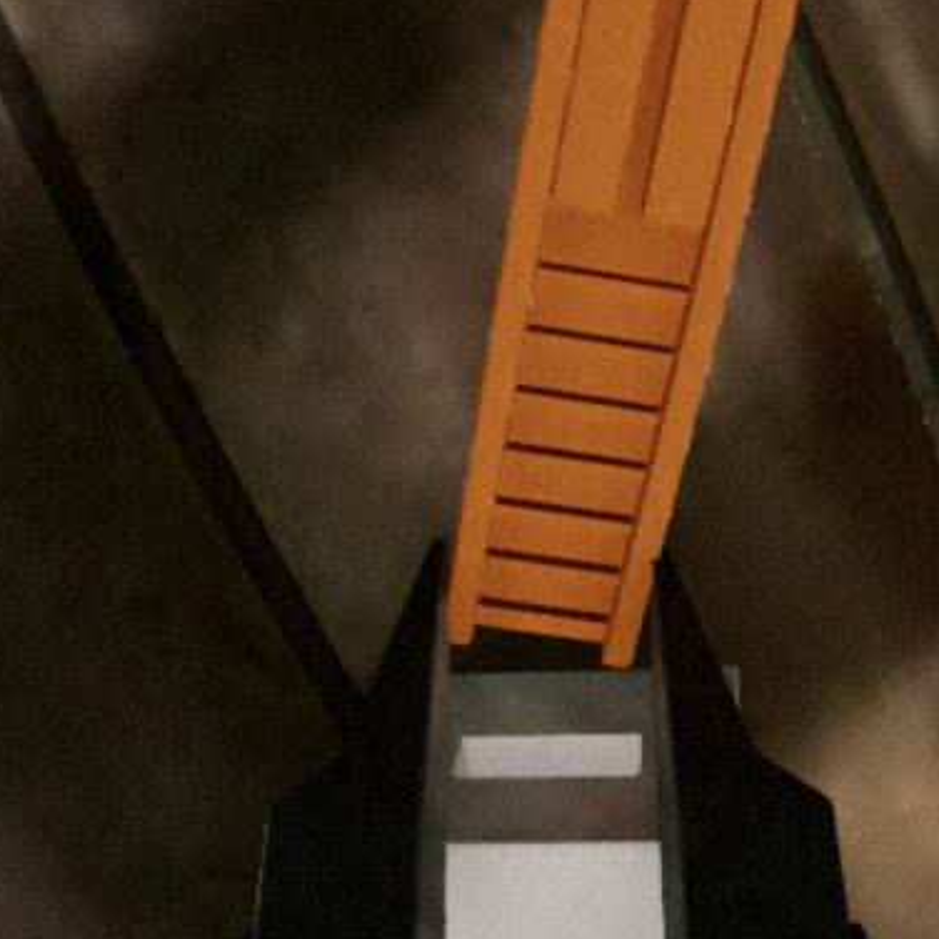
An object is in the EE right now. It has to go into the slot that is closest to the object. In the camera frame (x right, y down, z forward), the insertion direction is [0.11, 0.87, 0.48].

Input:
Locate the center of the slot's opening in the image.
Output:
[547, 755]

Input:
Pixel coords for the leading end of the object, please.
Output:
[536, 639]

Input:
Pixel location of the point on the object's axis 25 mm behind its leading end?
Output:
[581, 426]

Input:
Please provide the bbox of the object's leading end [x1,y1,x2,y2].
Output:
[440, 607, 630, 671]

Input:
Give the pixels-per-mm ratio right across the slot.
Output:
9.5

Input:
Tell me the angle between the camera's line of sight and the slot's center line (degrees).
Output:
49

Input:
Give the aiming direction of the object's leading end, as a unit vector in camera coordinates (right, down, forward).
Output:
[-0.16, 0.84, 0.52]

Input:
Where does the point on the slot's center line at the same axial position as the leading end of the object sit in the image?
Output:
[533, 651]

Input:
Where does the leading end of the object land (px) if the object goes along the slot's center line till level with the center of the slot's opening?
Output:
[550, 742]

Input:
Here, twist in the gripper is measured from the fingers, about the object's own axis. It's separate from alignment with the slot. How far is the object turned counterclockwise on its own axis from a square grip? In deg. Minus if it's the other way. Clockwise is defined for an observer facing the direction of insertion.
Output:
-1

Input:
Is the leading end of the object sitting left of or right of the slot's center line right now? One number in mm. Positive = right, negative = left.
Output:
0.5

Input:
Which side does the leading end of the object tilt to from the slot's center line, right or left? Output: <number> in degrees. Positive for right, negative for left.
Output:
-15

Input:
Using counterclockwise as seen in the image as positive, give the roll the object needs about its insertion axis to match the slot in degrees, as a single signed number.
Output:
-4

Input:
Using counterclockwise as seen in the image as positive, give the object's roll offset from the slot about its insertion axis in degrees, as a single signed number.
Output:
4

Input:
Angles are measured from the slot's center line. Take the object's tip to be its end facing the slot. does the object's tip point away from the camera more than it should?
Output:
yes

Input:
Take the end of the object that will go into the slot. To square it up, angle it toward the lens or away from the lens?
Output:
Toward the lens

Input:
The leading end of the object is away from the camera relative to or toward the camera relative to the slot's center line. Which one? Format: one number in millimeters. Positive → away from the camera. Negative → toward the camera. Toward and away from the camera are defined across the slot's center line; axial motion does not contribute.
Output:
2.0

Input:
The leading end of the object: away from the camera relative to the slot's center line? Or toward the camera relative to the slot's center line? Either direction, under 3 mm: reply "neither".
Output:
neither
